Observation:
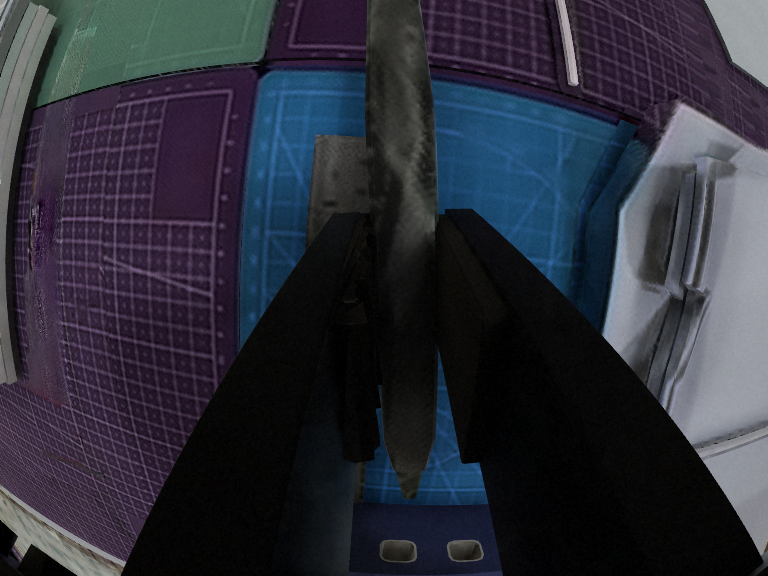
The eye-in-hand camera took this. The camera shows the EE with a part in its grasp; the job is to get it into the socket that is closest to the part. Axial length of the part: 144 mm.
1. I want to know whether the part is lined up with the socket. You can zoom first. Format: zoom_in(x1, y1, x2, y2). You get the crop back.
zoom_in(340, 366, 550, 576)
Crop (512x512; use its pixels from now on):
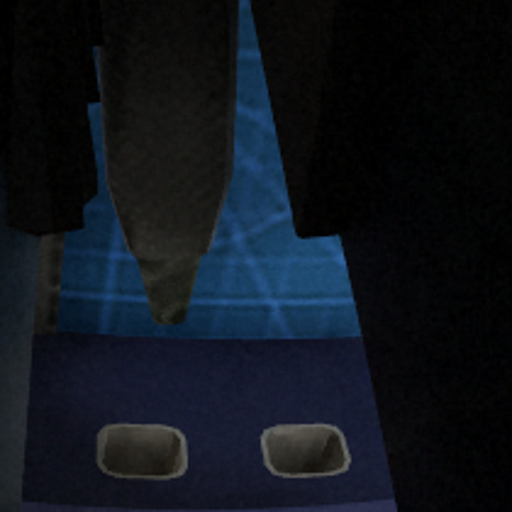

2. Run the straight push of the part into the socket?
Not yet. Swing the part's rear end 6 deg to the right and 9 deg away from the viewer, pivoting on its leading end. Shift the part 2 mm away from the viewer. Then slide it straight in.

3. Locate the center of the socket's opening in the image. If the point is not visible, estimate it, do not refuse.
(142,450)

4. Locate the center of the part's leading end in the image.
(169,323)

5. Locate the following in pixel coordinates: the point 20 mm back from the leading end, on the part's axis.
(168,220)

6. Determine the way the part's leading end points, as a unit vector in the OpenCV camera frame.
[0.05, 0.96, 0.29]

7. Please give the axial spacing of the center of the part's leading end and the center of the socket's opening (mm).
32

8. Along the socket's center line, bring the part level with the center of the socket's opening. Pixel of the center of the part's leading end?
(142,460)

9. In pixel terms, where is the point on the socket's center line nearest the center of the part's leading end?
(168,313)

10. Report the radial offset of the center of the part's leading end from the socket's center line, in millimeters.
2
